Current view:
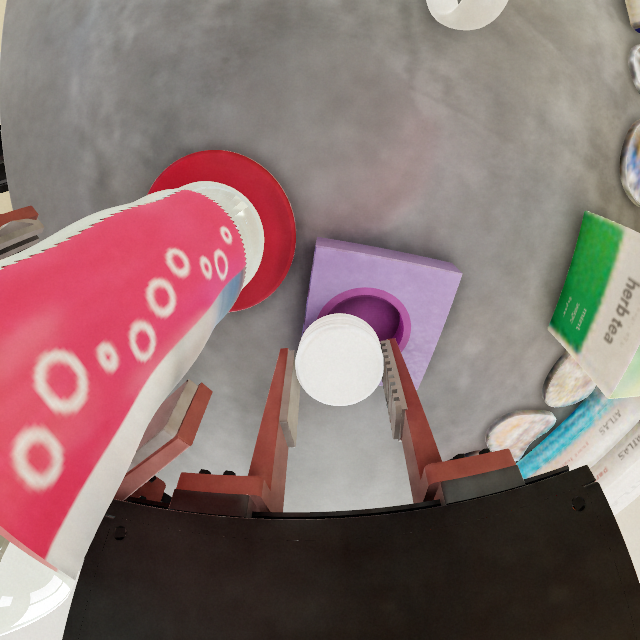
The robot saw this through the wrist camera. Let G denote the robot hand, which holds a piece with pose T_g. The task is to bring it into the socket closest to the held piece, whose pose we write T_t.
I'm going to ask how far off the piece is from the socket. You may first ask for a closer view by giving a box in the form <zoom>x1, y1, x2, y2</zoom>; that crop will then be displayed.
<zoom>240, 240, 440, 440</zoom>
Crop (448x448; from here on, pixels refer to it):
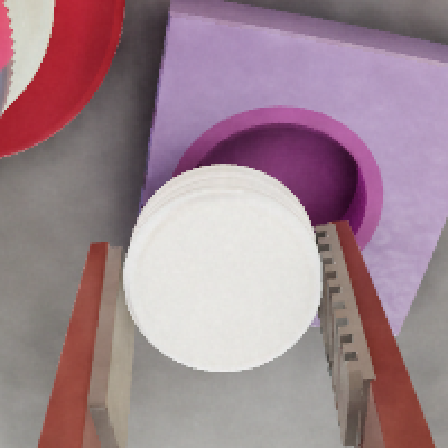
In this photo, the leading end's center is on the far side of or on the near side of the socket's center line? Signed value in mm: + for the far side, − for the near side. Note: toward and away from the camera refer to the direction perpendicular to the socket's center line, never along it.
3
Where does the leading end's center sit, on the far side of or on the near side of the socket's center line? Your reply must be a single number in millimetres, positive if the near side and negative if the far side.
-3
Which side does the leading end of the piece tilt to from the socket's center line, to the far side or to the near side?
far side
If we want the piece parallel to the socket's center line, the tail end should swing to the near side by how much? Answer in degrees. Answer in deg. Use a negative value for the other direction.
-13
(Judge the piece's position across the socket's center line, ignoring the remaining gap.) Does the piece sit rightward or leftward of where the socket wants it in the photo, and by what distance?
Leftward, 13 mm
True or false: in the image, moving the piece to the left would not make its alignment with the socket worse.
False
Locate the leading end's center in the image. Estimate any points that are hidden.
(223, 251)
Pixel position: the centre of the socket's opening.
(276, 206)
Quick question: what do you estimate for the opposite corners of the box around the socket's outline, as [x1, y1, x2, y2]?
[184, 123, 366, 279]
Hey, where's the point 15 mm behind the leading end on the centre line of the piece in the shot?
(223, 280)
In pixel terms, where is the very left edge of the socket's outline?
(185, 214)
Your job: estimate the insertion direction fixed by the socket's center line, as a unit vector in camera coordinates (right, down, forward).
[0.04, -0.49, 0.87]
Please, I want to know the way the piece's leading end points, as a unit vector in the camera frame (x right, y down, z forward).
[0.07, -0.29, 0.96]
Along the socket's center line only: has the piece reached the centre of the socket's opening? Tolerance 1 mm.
no
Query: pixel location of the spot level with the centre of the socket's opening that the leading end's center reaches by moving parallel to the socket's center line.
(222, 221)
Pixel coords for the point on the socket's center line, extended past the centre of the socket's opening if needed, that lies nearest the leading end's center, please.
(280, 236)
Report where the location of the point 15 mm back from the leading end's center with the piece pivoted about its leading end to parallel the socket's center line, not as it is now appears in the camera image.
(224, 294)
